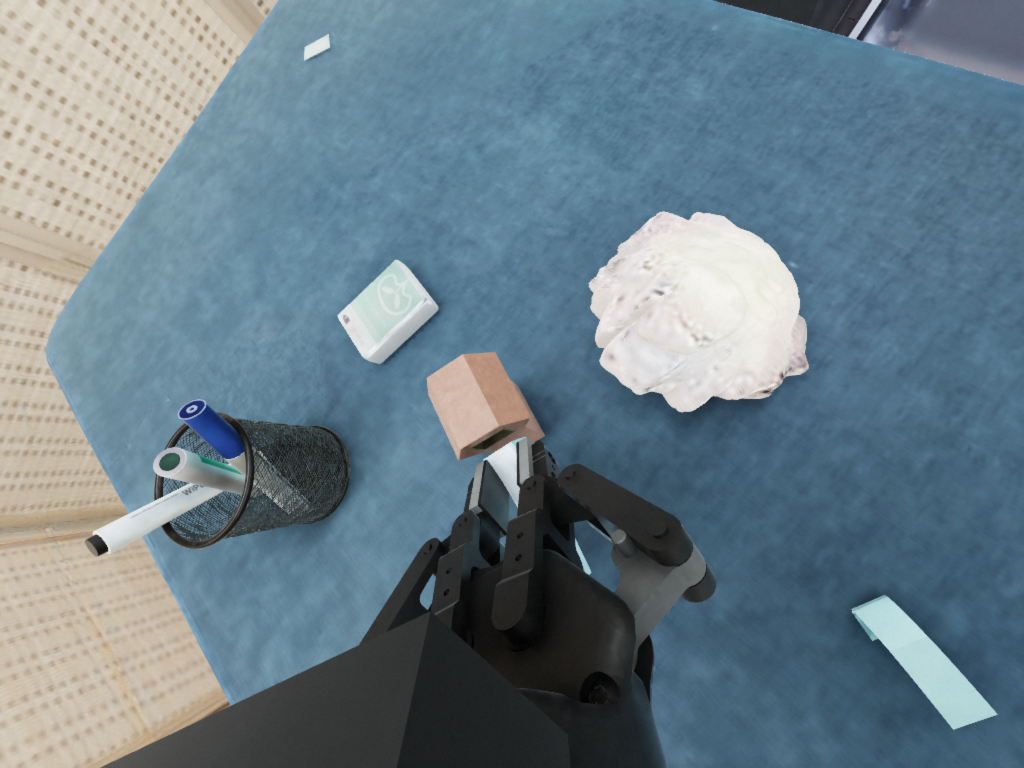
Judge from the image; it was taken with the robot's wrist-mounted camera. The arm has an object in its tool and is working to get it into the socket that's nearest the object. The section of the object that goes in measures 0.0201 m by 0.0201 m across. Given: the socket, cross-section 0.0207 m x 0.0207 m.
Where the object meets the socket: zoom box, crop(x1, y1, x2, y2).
crop(450, 380, 550, 480)
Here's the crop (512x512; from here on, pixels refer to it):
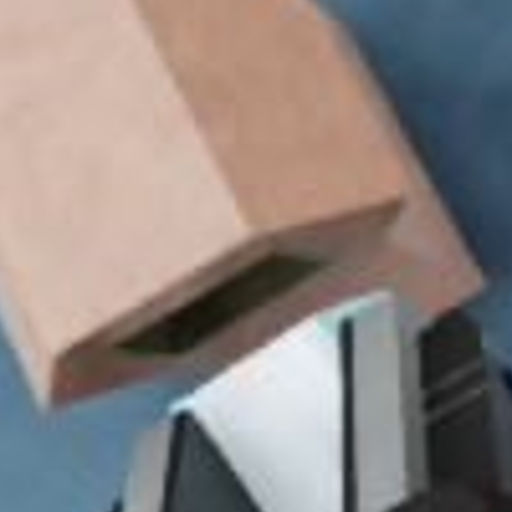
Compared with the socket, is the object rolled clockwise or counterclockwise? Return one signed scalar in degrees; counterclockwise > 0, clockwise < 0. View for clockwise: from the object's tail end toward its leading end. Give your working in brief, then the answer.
Across its leading end, its midline runs from (216, 380) to (353, 294)
Matched to the socket, that would run from (206, 381) to (361, 294)
So it's rolled about 13° counterclockwise
So: 13
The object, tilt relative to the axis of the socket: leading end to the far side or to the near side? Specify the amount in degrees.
near side, 1°
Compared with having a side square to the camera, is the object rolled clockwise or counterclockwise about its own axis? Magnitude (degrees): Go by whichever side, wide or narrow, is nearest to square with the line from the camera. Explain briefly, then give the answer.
Across its leading end, its midline runs from (216, 380) to (353, 294)
Square to the camera, that would run from (200, 379) to (365, 297)
So it's rolled about 30° counterclockwise
So: counterclockwise, 30°
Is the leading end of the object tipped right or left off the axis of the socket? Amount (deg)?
right, 1°
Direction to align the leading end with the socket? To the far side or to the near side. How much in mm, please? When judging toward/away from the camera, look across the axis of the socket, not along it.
Can't tell exactly from this view: somewhere between 3.0 mm to the near side and 9.0 mm to the far side. I'd look again from closer, or from another side.
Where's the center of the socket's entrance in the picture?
(225, 305)
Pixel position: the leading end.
(283, 338)
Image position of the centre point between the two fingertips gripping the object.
(322, 462)
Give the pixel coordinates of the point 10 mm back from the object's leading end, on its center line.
(324, 423)
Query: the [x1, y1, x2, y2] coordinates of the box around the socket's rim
[108, 252, 332, 353]
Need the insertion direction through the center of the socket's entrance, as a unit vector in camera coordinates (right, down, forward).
[-0.45, -0.84, 0.31]
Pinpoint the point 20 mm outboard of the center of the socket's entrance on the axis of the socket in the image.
(308, 472)
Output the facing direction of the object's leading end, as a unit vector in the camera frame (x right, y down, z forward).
[-0.44, -0.85, 0.29]
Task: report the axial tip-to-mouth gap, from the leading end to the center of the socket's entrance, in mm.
6.5 mm
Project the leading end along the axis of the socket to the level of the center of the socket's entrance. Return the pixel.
(256, 285)
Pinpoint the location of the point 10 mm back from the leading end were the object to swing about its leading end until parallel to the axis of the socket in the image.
(326, 422)
